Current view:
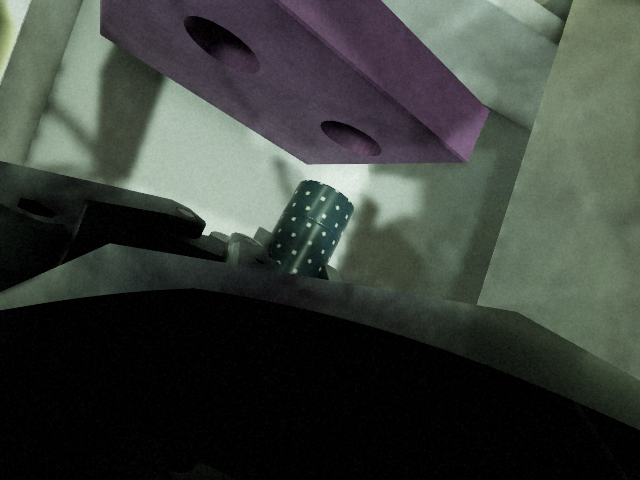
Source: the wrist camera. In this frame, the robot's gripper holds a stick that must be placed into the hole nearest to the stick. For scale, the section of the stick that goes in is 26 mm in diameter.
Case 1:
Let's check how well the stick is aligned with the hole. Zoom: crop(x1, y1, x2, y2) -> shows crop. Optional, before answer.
crop(250, 90, 470, 310)
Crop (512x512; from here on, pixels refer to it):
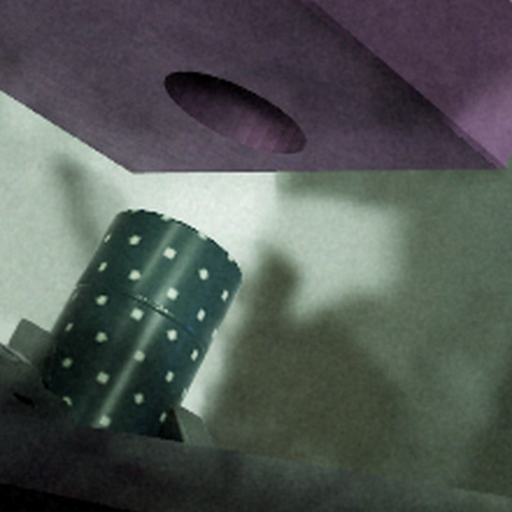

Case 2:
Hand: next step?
Swing the stick's tail end 2° to the right and 11° further from the camera, pivoting on its leading end. Move the stick 1.1 mm to the left and 5.4 mm nearer to the camera. Then guide it straight in.

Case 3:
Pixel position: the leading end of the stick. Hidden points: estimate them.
(178, 249)

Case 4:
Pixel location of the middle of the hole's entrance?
(234, 114)

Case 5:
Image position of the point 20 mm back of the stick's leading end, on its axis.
(128, 345)

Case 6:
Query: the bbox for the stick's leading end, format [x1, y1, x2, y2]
[113, 207, 244, 288]

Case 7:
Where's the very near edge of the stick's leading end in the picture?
(191, 224)

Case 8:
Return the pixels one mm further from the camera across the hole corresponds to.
1.9

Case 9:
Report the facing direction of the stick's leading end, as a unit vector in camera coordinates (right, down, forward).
[0.43, -0.86, 0.27]

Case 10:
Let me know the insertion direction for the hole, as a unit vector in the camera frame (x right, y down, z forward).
[0.42, -0.90, 0.07]

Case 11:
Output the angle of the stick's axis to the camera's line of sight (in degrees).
69

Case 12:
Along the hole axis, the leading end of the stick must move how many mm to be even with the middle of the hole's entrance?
24.9 mm

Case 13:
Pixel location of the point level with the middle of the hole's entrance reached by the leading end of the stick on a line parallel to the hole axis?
(236, 126)

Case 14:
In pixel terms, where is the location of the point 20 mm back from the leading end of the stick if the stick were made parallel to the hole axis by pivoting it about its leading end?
(131, 350)
